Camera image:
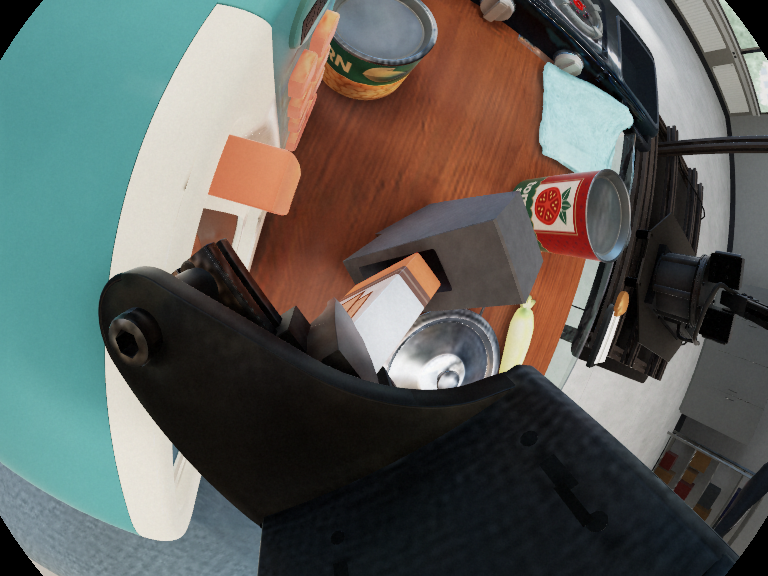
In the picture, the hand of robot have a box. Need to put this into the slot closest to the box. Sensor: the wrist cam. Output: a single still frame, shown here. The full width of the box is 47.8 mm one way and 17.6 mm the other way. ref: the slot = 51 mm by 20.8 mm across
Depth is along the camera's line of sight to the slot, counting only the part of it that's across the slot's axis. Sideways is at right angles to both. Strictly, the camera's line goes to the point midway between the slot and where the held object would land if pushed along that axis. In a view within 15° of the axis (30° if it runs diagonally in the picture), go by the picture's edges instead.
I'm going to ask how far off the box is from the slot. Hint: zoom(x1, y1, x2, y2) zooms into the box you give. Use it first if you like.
zoom(340, 170, 510, 340)
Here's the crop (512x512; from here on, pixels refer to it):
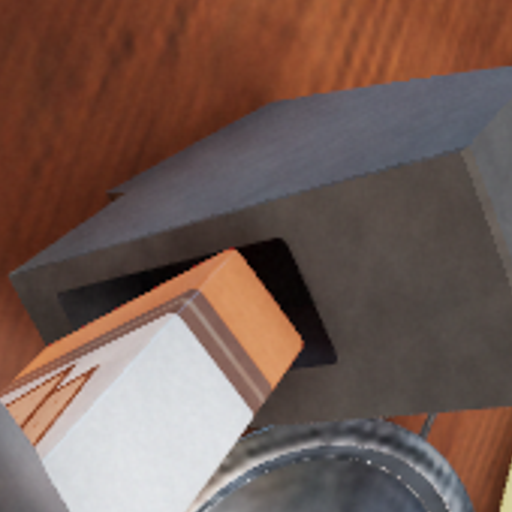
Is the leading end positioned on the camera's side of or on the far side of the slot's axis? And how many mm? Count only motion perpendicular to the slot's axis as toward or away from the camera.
far side, 1 mm
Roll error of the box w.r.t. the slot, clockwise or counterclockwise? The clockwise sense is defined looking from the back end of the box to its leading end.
counterclockwise
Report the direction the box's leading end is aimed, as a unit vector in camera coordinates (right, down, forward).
[0.52, -0.57, 0.64]
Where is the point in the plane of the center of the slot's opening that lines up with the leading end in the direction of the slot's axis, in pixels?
(182, 327)
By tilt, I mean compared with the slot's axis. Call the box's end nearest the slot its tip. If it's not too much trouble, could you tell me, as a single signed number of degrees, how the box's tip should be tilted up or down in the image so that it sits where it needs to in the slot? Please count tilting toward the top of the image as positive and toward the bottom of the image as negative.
-5°
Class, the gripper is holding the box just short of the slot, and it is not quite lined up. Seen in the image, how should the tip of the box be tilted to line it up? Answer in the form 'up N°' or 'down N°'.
down 5°
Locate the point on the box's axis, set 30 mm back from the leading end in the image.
(56, 466)
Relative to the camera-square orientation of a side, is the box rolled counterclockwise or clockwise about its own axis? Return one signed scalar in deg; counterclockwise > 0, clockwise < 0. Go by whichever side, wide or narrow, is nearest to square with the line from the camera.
-16
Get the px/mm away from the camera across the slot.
4.2
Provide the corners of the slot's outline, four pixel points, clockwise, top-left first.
(54, 293), (283, 236), (340, 363), (107, 391)
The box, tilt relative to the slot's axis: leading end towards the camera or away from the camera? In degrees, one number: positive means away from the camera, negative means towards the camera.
1
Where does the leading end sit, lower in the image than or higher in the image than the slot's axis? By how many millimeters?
0 mm
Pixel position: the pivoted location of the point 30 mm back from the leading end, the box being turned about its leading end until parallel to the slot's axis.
(42, 455)
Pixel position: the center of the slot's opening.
(183, 324)
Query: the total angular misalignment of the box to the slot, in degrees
5 degrees
